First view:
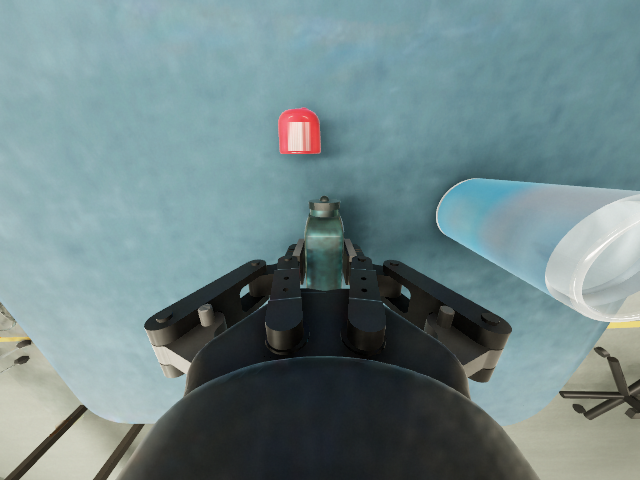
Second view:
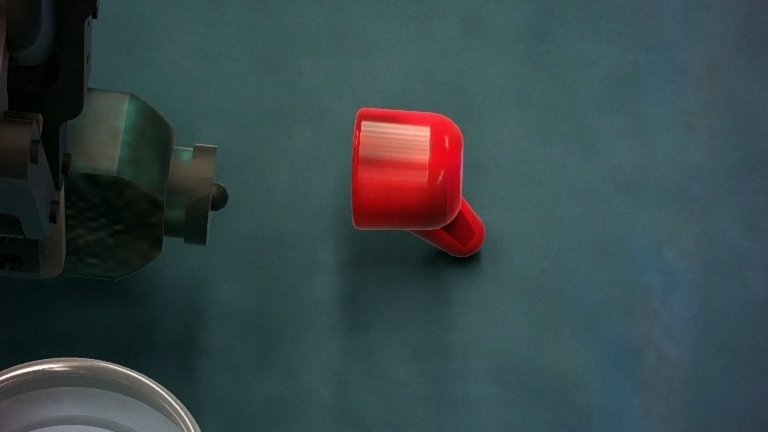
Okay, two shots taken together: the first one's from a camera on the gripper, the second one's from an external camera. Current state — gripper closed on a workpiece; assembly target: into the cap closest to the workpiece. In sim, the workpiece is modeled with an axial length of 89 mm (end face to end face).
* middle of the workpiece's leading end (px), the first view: (324, 195)
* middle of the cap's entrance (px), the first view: (300, 153)
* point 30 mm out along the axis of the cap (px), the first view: (303, 196)
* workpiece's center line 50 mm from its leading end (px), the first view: (324, 258)
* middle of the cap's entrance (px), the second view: (355, 168)
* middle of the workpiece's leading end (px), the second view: (228, 198)
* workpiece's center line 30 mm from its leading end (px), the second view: (98, 184)
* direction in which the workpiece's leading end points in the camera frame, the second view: [0.99, 0.11, 0.01]
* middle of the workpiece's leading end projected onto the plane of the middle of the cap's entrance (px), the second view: (349, 203)
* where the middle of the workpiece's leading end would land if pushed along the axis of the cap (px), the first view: (324, 153)
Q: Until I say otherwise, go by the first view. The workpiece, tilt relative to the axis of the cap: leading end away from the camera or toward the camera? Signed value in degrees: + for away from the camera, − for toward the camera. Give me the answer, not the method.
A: +6
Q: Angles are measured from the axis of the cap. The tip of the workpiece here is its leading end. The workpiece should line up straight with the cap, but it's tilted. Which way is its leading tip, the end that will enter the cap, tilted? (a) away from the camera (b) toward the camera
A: a
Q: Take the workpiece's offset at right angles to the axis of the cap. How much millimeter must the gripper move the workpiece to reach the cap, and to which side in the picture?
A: 16 mm to the left
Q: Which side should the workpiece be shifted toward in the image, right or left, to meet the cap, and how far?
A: Left, 16 mm
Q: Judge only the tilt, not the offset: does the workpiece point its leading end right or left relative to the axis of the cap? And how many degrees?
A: right, 1°
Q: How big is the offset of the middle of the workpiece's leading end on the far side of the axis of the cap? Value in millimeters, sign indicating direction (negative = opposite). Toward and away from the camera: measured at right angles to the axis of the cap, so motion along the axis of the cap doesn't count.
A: -9
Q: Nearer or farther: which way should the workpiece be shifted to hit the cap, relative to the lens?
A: Farther
